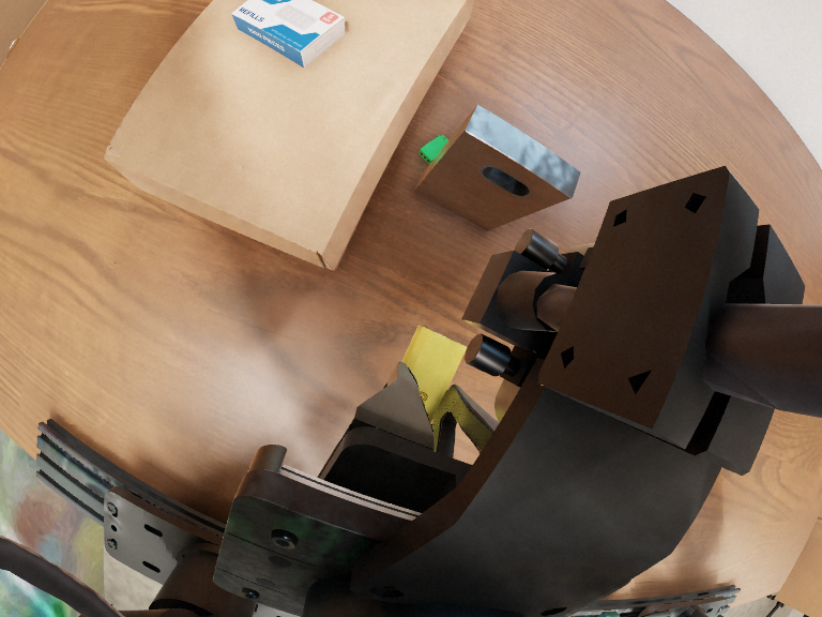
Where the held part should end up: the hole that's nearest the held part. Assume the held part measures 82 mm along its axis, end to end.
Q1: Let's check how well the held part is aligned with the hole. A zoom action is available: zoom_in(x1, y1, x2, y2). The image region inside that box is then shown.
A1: zoom_in(340, 150, 670, 480)
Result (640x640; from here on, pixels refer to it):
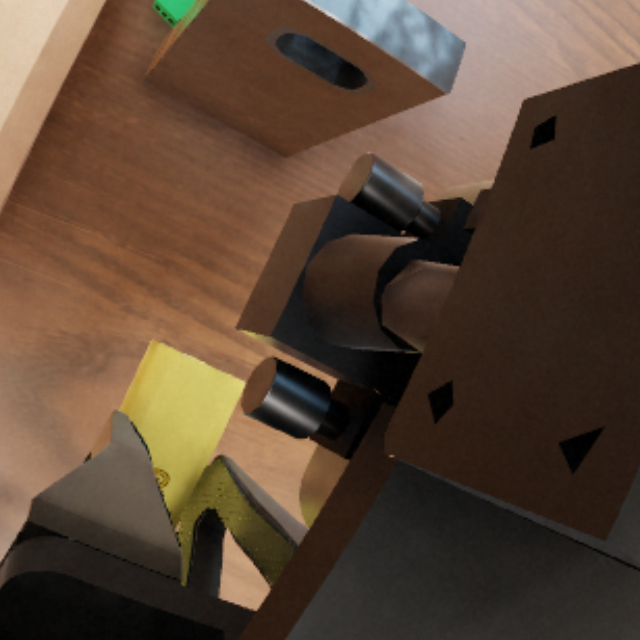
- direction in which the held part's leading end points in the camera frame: [0.42, -0.90, 0.05]
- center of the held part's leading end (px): (199, 361)

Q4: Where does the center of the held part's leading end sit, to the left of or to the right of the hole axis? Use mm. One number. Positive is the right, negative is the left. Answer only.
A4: 1.9

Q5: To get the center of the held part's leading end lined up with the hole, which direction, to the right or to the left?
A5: left

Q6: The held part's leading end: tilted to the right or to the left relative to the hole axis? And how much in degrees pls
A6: 0 degrees

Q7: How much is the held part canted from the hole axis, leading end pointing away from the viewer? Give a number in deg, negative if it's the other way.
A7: -1
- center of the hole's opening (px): (321, 62)
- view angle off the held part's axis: 89 degrees

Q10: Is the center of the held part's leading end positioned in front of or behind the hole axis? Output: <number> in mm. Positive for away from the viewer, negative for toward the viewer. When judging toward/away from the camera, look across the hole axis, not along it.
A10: -8.0
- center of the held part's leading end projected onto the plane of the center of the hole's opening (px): (333, 52)
